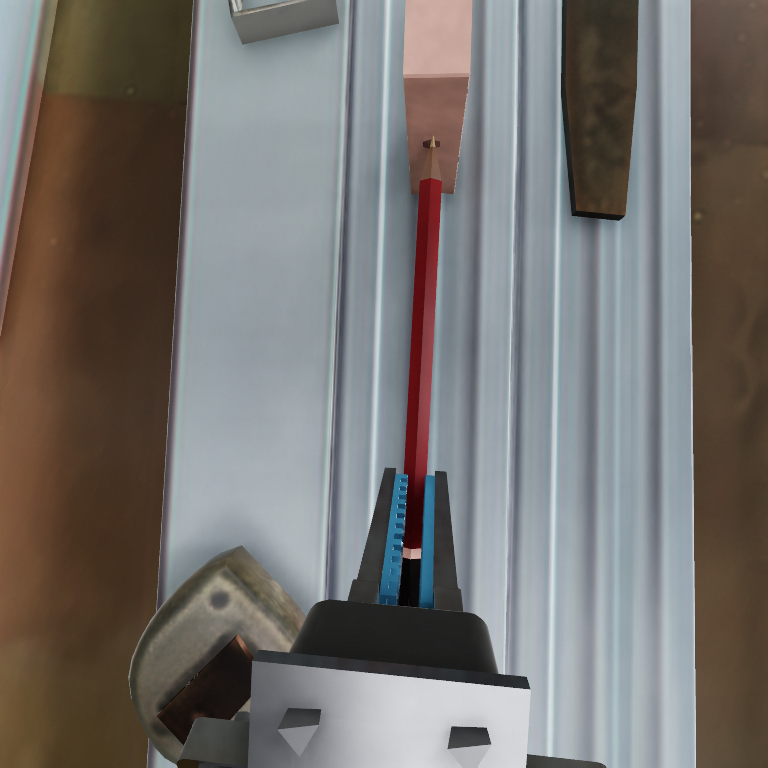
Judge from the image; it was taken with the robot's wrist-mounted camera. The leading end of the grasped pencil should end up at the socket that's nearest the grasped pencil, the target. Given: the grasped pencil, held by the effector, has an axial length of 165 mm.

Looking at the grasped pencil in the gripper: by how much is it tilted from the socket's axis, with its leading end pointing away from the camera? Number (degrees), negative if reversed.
1
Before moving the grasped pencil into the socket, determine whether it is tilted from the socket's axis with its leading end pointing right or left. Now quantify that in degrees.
Right, 1°
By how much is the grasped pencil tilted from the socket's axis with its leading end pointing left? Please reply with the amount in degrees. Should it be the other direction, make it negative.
-1
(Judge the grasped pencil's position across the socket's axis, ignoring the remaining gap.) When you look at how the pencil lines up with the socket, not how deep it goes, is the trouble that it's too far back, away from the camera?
No
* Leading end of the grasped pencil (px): (433, 136)
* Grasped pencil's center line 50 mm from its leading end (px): (425, 286)
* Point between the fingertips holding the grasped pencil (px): (414, 493)
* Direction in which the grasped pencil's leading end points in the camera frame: [0.06, -1.00, 0.06]
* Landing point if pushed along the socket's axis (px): (433, 132)
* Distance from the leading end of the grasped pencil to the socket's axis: 7 mm
